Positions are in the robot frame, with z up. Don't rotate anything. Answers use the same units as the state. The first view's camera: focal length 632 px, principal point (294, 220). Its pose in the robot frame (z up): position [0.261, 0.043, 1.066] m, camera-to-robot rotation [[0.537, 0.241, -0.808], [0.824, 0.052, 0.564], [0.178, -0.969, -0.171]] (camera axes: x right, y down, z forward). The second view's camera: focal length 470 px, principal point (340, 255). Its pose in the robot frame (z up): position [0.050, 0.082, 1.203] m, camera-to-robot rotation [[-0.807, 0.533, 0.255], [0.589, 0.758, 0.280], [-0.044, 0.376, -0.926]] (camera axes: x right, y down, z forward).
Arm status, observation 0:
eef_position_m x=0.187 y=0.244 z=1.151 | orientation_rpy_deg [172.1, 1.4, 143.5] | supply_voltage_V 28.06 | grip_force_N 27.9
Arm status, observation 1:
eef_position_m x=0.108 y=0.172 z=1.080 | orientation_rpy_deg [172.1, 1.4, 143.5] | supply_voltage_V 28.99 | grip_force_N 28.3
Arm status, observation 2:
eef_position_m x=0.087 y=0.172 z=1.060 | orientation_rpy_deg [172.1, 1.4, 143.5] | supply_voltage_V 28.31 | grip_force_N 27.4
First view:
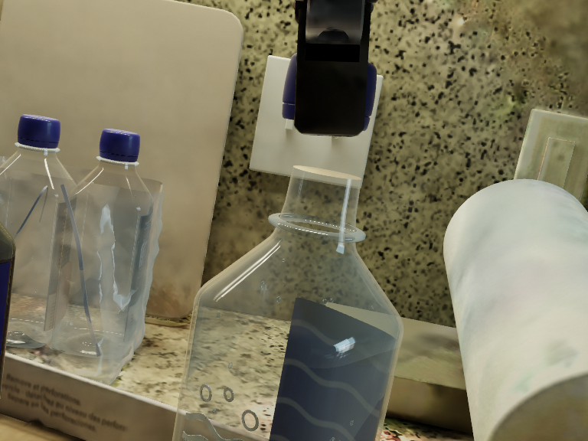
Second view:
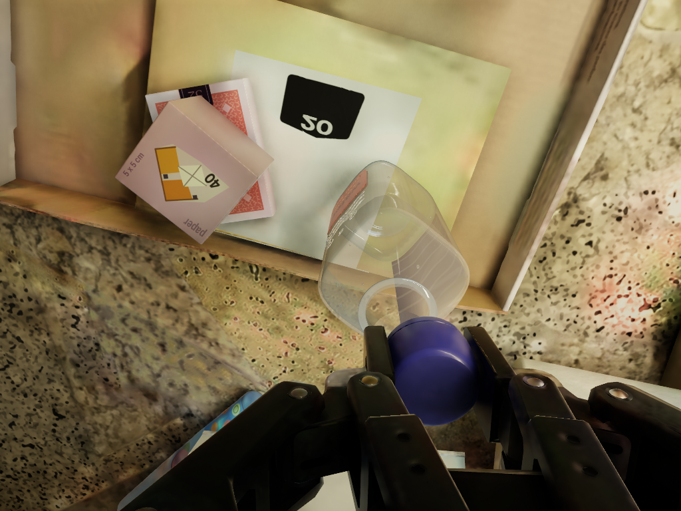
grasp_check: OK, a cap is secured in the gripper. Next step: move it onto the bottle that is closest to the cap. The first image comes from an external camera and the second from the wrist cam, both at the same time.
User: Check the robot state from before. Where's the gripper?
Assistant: x=0.087 y=0.172 z=1.060
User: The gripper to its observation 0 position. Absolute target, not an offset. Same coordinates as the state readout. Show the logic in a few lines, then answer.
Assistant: Now at x=0.087 y=0.172 z=1.060
Move by x=0.100 y=0.072 z=0.091
x: 0.087 + 0.100 = 0.187
y: 0.172 + 0.072 = 0.244
z: 1.060 + 0.091 = 1.151
Final answer: x=0.187 y=0.244 z=1.151
